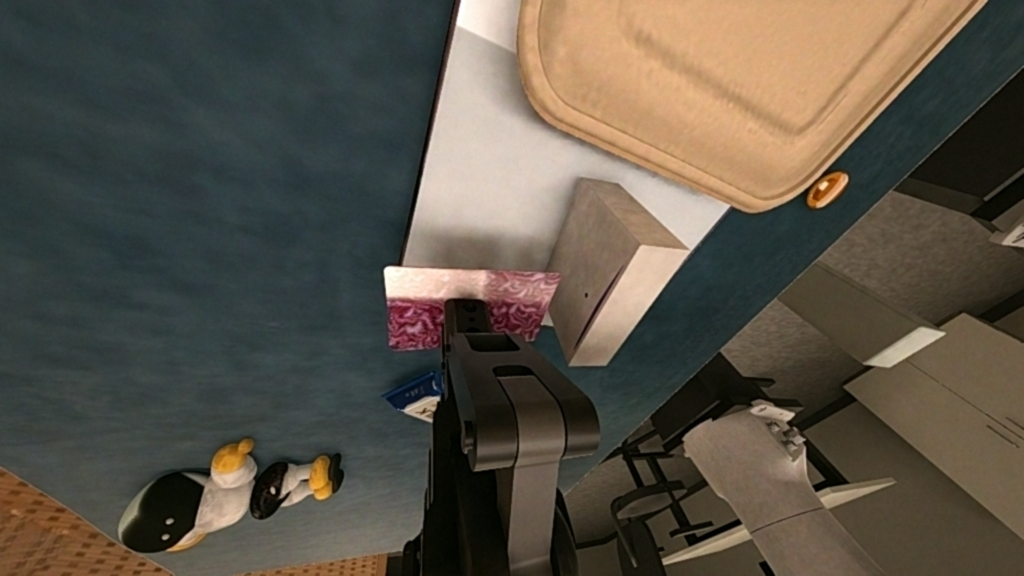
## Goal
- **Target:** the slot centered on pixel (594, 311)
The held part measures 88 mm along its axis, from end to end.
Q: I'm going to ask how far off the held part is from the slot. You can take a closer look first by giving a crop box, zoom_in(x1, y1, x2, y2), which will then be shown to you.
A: zoom_in(340, 130, 660, 450)
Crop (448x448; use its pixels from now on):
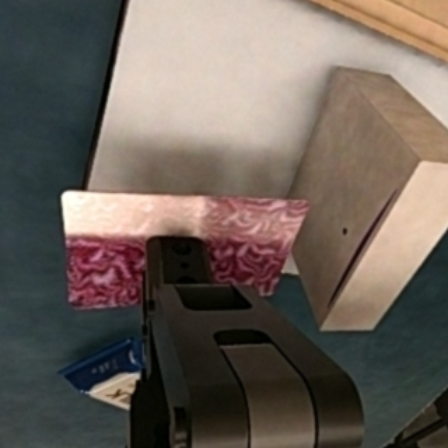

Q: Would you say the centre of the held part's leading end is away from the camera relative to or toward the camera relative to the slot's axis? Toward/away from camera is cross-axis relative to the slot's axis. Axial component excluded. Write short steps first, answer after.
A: Leading end at (290, 251), slot at (356, 254)
Gap along the axis ≈ 19.8 mm
Pushed straight in, it lands at (331, 253)
Its miss has a component of 24.9 px away from the camera
Scale that way ≈ 1.28 px/mm
Offset = 24.9 / 1.28 = 19.5 mm
Answer: away

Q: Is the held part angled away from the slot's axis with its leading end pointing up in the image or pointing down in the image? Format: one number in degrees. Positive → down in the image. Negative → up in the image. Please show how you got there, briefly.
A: Leading end at (290, 251)
50 mm back along its center line: (170, 252)
If it were straight, that would be at (171, 247)
The difference has a component of 4.9 px down in the image
At about 2.59 px/mm, that's 4.9 / 2.59 = 1.9 mm
Its rear end leans asin(1.9 / 50) = 2° that way, so its leading end points up in the image
Answer: -2
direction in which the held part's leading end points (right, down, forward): [0.96, 0.02, 0.29]
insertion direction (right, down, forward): [0.96, 0.05, 0.29]
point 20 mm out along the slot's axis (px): (310, 252)
